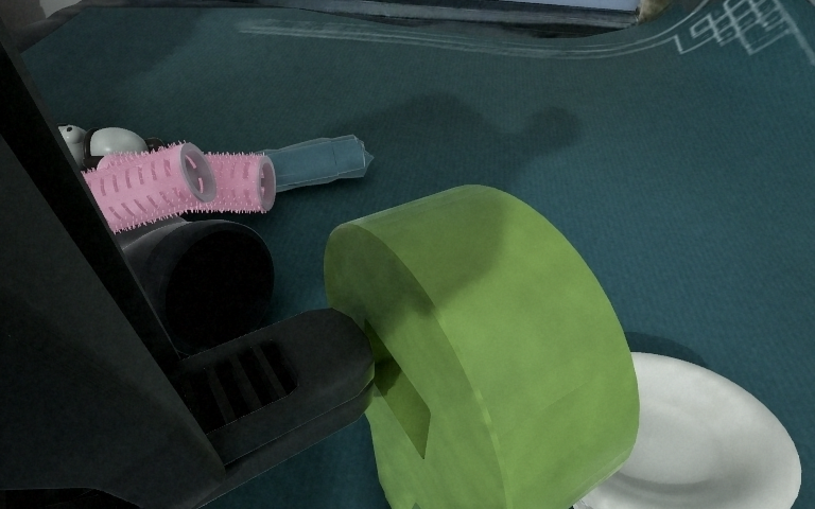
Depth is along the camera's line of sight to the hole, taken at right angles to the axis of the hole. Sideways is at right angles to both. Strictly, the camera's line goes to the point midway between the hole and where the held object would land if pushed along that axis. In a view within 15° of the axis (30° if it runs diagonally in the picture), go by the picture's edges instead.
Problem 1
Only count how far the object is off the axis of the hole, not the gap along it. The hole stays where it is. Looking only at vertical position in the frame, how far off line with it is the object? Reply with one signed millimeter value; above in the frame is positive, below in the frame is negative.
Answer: +10.1 mm
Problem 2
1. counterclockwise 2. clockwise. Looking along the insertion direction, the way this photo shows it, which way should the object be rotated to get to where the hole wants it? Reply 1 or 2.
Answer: 2
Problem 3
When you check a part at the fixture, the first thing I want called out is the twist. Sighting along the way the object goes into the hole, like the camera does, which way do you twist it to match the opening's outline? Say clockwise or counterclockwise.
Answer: clockwise
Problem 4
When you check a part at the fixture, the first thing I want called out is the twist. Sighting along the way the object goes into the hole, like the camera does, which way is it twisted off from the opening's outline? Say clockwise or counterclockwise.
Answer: counterclockwise
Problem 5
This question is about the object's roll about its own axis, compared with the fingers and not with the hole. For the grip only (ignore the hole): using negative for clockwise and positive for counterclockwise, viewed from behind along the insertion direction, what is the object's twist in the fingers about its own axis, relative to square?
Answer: 8°
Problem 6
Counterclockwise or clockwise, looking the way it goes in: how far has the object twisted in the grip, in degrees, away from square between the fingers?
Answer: counterclockwise, 8 degrees
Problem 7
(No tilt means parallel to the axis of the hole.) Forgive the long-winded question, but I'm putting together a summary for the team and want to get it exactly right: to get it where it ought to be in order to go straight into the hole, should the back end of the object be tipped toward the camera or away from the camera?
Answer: Away
